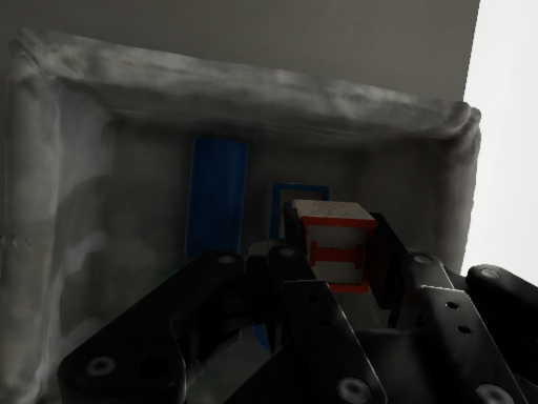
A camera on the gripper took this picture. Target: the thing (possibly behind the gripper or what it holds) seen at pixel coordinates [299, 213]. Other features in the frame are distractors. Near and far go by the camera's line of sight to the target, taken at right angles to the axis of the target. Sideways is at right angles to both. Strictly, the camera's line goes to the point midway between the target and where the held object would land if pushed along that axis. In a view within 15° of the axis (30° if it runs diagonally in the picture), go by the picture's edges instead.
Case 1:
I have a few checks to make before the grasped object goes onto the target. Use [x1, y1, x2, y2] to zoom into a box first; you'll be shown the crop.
[240, 190, 380, 330]
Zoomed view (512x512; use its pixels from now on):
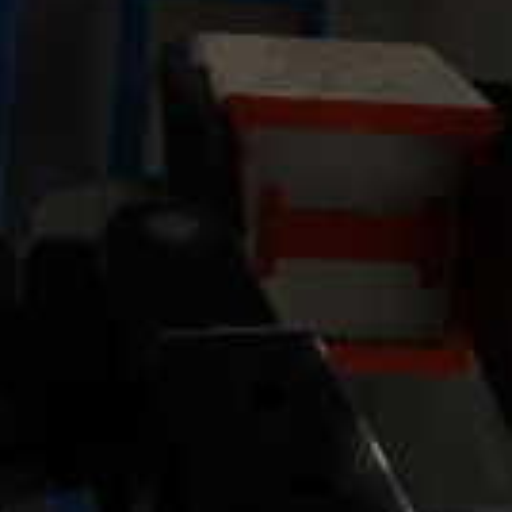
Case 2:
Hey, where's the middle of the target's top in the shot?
[218, 82]
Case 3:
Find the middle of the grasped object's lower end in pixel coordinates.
[301, 156]
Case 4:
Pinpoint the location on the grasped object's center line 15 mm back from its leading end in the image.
[321, 196]
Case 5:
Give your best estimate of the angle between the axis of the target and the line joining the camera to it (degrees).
15
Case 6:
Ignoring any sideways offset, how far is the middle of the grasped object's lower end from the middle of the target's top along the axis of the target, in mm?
Hard to tell from nearly end-on: roughly 19 to 41 mm. A look from the side would help.
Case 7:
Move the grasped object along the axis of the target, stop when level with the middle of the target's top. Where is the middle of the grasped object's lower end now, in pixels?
[245, 131]
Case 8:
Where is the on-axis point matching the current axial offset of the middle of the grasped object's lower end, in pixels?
[270, 100]
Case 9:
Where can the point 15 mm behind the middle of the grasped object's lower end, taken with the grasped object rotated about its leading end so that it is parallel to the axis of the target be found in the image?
[340, 173]
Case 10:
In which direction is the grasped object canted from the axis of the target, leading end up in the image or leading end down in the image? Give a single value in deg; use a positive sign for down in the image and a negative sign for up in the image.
-12
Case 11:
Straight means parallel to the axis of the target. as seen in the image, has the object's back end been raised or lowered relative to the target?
it's been lowered.
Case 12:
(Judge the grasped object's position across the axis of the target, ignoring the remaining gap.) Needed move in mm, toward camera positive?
6.3 mm
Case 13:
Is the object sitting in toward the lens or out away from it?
out
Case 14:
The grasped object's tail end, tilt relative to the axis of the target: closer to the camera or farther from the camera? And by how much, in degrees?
4° closer
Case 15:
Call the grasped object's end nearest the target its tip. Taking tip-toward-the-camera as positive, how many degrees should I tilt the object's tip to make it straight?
4 degrees
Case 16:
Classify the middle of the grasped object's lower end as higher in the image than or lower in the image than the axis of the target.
lower
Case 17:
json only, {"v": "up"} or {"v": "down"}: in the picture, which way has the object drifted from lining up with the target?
{"v": "down"}
